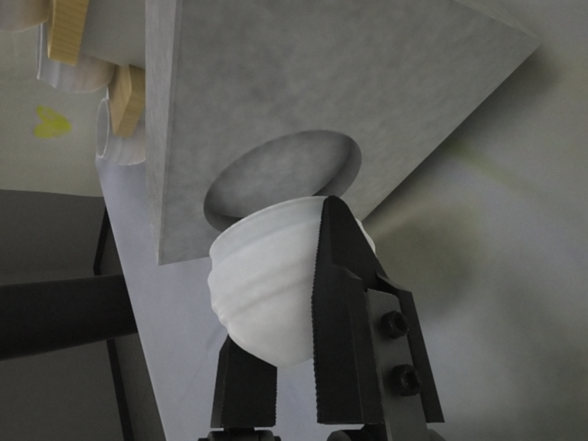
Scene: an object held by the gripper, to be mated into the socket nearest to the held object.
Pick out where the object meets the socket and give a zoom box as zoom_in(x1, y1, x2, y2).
zoom_in(40, 80, 390, 430)
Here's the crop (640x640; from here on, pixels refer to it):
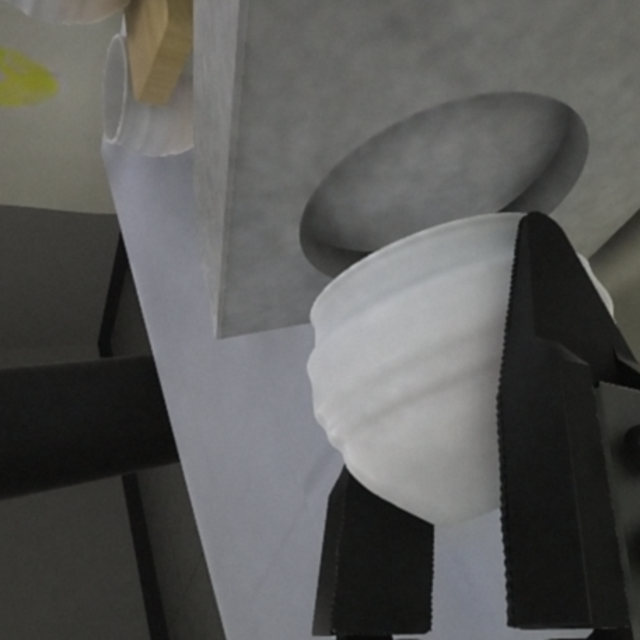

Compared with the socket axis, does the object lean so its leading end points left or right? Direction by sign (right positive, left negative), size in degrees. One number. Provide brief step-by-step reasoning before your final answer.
Leading end at (436, 279)
30 mm back along its center line: (488, 415)
If it were straight, that would be at (490, 413)
The difference has a component of 2.8 px left
At about 5.23 px/mm, that's 2.8 / 5.23 = 0.5 mm
Its back end leans asin(0.5 / 30) = 1° that way, so its leading end points right
So: +1

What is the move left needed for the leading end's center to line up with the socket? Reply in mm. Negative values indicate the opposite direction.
-9.0

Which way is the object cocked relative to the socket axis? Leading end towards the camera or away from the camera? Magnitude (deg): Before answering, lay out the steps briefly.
If it were straight, the object would be seen about 66° from end-on
It's seen about 70° from end-on
Its back end leans 70 - 66 = 4° away from the camera, so its leading end points towards the camera
So: 4° towards

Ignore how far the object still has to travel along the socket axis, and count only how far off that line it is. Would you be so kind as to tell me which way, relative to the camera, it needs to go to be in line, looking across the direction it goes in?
Toward the camera

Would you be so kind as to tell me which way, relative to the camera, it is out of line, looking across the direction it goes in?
Away from the camera

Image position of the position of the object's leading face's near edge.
(409, 231)

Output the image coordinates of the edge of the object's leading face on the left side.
(318, 327)

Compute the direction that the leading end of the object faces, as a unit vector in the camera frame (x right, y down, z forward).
[-0.36, -0.86, 0.36]

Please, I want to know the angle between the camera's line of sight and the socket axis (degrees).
60

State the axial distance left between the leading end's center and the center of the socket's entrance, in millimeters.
11.1

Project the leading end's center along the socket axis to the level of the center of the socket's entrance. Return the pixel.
(419, 237)
